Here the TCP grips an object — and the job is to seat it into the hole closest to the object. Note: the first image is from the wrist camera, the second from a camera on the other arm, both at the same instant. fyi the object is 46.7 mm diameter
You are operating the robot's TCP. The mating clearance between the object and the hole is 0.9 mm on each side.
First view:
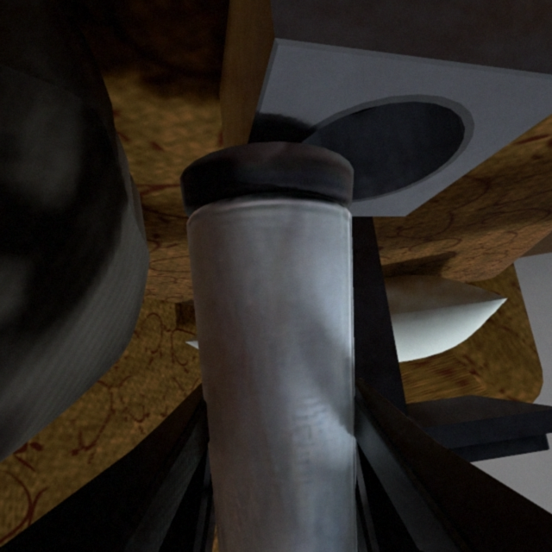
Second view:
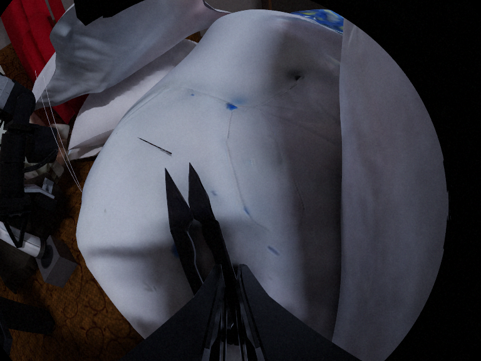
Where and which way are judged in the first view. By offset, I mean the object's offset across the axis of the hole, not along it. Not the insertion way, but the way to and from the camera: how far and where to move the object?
7.6 mm farther from the camera

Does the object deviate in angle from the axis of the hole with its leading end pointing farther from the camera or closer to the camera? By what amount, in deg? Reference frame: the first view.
Closer, 4.6 deg

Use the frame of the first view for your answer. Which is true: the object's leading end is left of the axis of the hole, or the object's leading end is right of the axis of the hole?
Left

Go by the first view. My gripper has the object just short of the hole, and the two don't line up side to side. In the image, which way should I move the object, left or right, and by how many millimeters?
Right, 29.2 mm

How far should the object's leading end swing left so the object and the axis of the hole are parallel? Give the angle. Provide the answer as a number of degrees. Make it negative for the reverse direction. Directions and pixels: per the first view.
3.2

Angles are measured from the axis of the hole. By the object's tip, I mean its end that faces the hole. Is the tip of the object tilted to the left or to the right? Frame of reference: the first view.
The tip is tilted to the right.

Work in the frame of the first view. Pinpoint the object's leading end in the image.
(267, 185)

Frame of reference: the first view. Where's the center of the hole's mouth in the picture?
(370, 162)

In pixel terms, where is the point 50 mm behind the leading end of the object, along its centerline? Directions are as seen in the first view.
(279, 371)

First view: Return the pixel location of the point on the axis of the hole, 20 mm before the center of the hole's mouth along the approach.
(382, 227)

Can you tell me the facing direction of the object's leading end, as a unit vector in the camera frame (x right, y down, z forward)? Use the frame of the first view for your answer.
[-0.06, -0.99, 0.14]

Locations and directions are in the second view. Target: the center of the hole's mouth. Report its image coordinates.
(46, 256)

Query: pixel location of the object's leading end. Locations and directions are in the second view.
(40, 248)

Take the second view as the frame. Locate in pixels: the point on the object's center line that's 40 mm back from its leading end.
(26, 242)

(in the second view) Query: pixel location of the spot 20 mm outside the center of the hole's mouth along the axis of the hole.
(39, 253)

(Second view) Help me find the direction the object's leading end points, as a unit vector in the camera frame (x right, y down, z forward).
[0.17, 0.51, 0.85]

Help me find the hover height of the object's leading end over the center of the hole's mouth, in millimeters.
5.1 mm

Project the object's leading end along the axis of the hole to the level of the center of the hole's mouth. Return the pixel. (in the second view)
(42, 249)

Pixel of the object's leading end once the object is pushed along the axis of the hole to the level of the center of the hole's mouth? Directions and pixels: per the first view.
(265, 168)

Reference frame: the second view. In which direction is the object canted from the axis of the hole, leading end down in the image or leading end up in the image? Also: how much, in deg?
Up, 4.3 deg
